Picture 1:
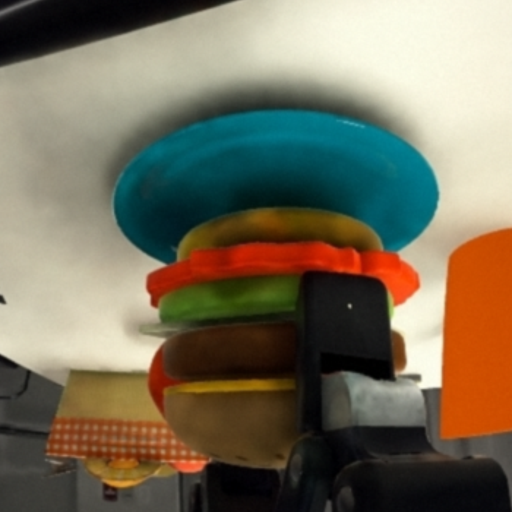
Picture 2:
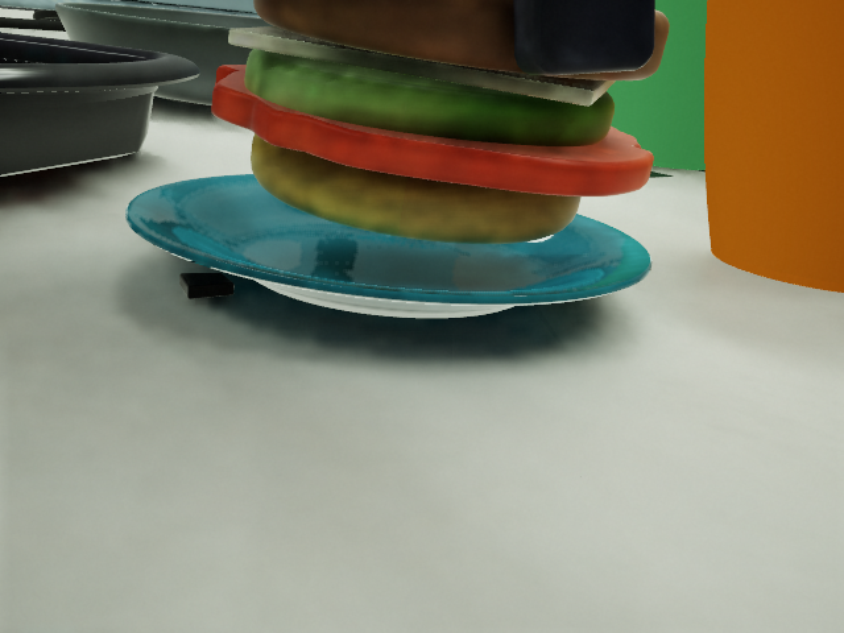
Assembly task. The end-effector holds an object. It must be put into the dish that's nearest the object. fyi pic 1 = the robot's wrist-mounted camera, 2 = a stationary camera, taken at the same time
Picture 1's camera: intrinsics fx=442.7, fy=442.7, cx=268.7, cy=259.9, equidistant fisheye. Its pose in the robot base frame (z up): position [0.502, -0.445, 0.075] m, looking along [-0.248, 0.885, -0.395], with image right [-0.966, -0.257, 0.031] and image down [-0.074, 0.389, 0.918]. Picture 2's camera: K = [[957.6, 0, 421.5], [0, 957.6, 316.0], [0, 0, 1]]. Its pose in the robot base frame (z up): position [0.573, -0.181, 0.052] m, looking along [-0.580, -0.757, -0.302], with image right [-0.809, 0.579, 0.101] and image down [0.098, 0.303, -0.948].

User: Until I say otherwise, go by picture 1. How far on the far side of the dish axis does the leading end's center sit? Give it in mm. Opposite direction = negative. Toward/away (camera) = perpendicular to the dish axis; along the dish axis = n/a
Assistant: +4
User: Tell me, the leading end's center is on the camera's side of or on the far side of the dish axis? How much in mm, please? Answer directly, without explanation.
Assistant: Far side, 4 mm
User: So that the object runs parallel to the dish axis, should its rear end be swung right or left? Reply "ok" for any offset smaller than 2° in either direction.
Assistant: ok
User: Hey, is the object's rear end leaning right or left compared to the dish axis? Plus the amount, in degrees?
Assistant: Left, 1°
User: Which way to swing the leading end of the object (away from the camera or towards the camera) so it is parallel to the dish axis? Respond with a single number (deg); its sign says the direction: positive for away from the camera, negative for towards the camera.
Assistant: +4
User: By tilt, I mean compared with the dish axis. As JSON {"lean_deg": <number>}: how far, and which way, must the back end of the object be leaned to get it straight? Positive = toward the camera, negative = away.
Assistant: {"lean_deg": 4}
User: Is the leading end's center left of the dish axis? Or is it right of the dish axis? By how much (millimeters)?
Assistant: 0 mm
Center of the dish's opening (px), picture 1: [277, 224]
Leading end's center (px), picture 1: [280, 245]
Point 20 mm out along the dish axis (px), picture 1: [280, 286]
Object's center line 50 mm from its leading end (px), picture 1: [284, 411]
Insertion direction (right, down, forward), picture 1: [-0.03, -0.92, 0.39]
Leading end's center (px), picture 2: [413, 200]
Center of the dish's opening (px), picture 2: [392, 221]
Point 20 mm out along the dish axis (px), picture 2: [401, 117]
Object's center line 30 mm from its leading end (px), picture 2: [438, 39]
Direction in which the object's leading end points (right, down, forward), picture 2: [-0.15, 0.92, 0.36]
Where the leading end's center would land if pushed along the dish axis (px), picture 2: [410, 225]
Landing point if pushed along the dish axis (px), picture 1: [279, 231]
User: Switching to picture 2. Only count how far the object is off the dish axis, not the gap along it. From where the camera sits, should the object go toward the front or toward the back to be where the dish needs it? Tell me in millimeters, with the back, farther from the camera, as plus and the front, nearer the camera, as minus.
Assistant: +2 mm
